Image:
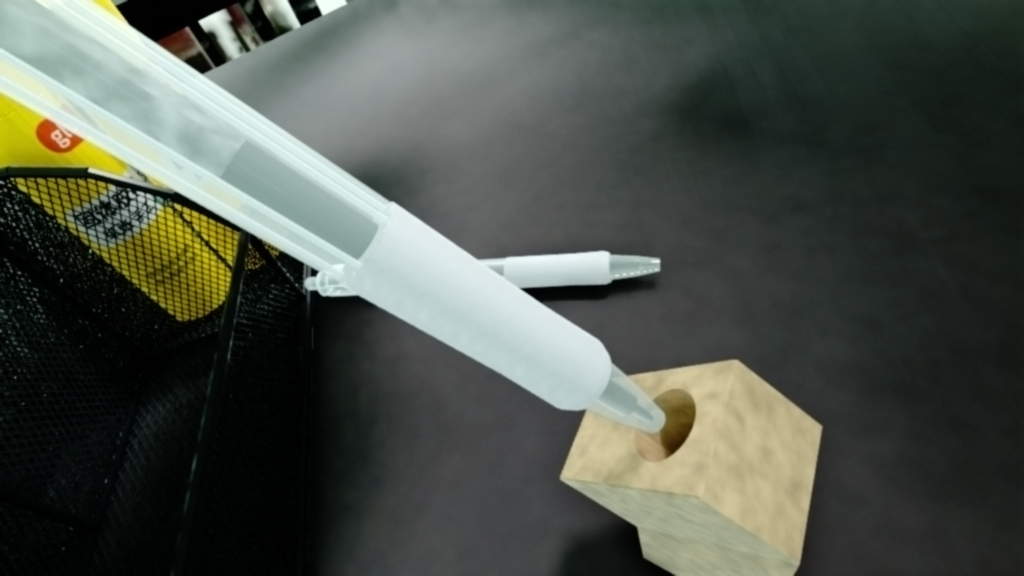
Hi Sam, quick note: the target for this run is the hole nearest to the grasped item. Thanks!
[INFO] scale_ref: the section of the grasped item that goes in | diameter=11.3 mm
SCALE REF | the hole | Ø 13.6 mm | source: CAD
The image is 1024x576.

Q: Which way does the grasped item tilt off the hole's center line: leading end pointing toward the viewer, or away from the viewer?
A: Away

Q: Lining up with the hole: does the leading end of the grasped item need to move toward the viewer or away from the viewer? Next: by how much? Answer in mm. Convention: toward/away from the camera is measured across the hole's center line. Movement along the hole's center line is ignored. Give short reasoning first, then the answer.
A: Leading end at (654, 421), hole at (663, 424)
Gap along the axis ≈ 2.2 mm
Pushed straight in, it lands at (664, 427)
Its miss has a component of 2.5 px toward the viewer
Scale that way ≈ 3.8 px/mm
Offset = 2.5 / 3.8 = 0.7 mm
So: Away, 0.7 mm

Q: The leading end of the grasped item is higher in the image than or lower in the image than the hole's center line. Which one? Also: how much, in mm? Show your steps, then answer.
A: Leading end at (654, 421), hole at (663, 424)
Gap along the axis ≈ 2.2 mm
Pushed straight in, it lands at (664, 427)
Its miss has a component of 2.4 px toward the bottom of the picture
Scale that way ≈ 5.97 px/mm
Offset = 2.4 / 5.97 = 0.4 mm
So: Lower, 0.4 mm

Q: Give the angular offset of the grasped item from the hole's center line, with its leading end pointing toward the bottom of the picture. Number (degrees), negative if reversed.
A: -2

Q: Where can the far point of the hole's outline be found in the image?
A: (643, 410)

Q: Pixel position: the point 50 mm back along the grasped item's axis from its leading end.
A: (401, 264)

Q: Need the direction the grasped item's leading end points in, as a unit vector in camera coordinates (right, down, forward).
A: [0.75, 0.50, 0.44]

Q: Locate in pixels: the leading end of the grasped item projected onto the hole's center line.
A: (653, 417)
